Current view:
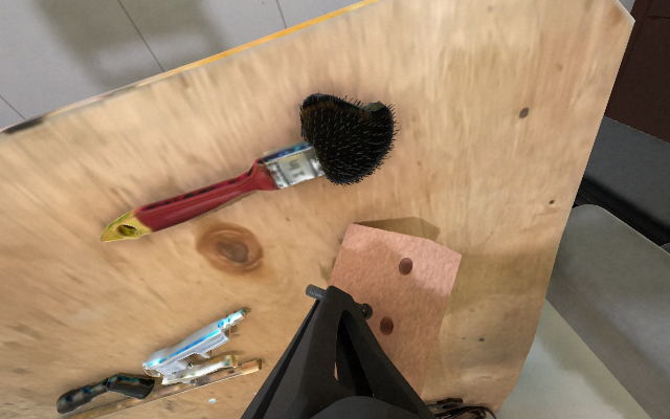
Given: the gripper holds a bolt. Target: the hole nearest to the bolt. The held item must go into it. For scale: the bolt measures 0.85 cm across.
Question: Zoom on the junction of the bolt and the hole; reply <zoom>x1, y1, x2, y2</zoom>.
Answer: <zoom>340, 240, 450, 350</zoom>
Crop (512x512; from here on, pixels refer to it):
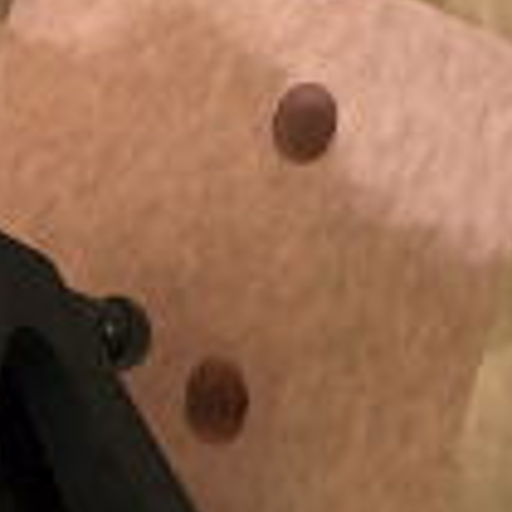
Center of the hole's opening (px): (215, 401)
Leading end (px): (133, 340)
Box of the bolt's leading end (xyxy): [109, 304, 158, 377]
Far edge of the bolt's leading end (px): (110, 336)
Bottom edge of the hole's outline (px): (209, 447)
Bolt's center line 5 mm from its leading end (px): (102, 328)
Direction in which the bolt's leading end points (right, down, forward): [0.78, 0.44, 0.45]
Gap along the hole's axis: 12.2 mm
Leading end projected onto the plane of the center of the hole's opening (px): (205, 356)
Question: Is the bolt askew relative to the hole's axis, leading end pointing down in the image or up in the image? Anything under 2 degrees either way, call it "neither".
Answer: Down
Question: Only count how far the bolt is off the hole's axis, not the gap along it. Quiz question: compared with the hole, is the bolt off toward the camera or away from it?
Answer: Away from it
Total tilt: 6 degrees
